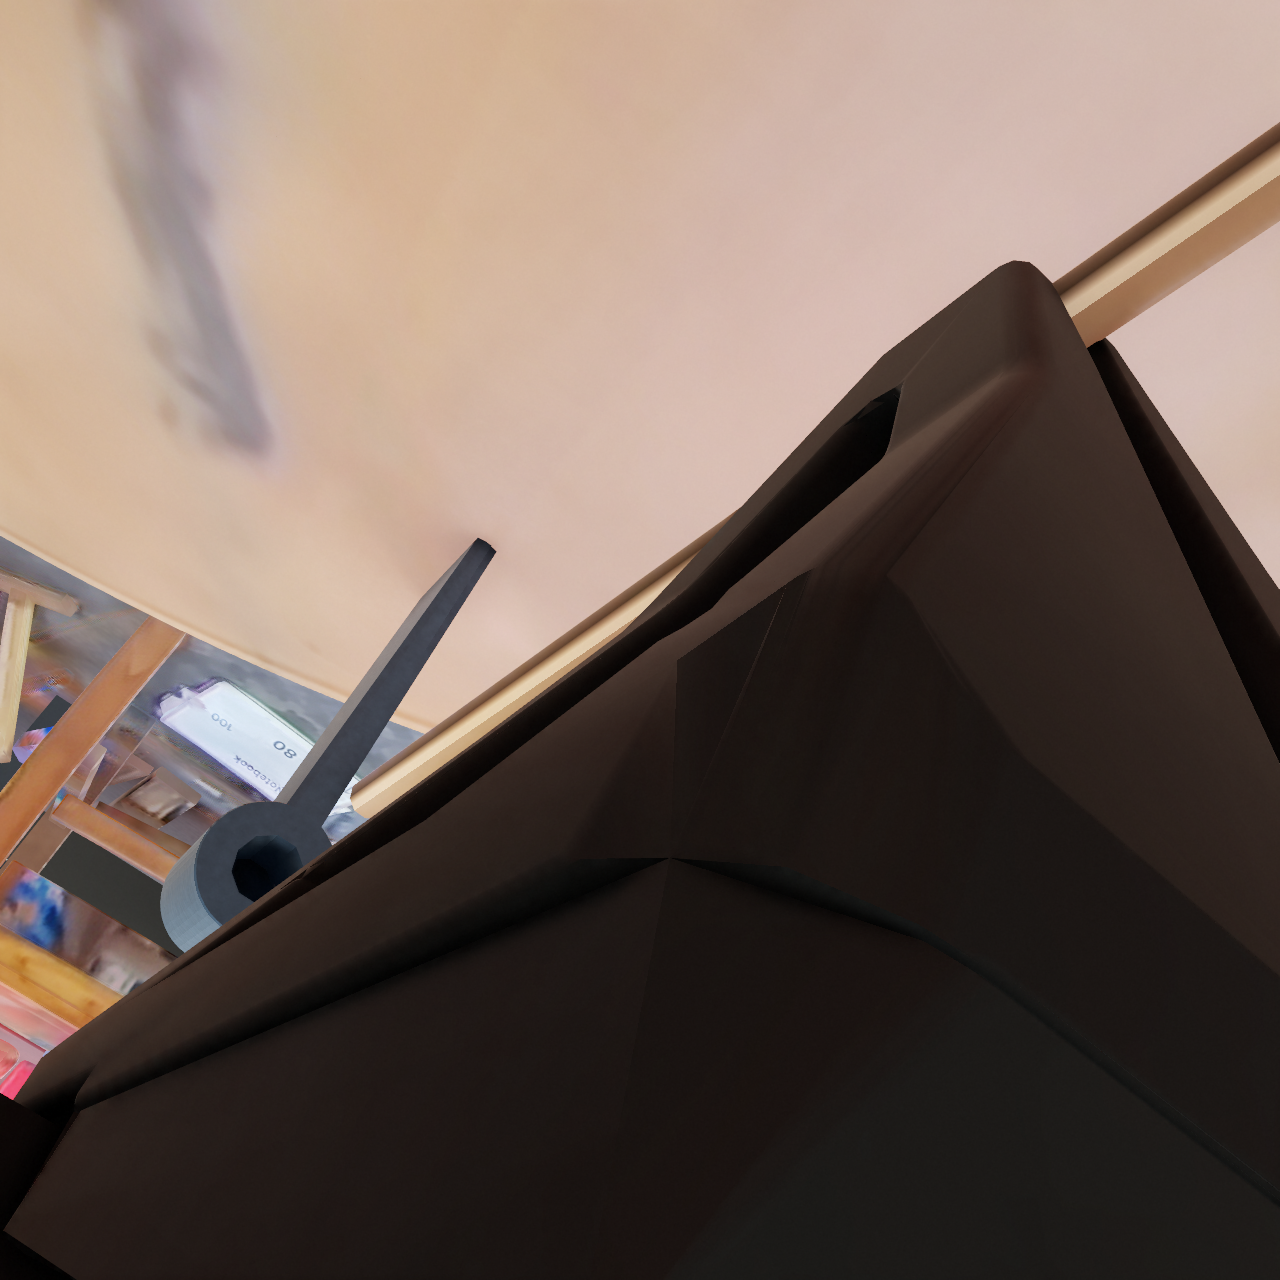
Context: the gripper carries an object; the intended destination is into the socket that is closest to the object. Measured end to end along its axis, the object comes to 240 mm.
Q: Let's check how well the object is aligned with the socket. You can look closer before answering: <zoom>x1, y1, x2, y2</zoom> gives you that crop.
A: <zoom>170, 700, 460, 990</zoom>
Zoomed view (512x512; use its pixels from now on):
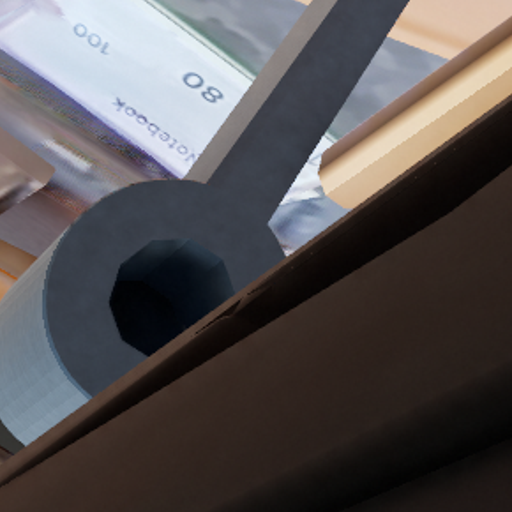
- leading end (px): (347, 177)
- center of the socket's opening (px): (173, 299)
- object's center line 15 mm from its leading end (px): (430, 120)
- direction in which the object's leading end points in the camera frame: [-0.56, 0.37, 0.74]
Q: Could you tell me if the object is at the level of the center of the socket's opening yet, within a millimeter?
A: no
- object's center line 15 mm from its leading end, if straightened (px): (406, 133)
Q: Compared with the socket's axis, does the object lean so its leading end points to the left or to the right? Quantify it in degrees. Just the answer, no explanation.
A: 7° left
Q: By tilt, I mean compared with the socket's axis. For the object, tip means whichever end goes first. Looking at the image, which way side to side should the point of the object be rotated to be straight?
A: Right
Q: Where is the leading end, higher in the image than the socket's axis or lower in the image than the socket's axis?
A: higher
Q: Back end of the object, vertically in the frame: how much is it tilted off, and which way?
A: 5°, up
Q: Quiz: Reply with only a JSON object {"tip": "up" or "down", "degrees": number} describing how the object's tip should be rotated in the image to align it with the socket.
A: {"tip": "up", "degrees": 5}
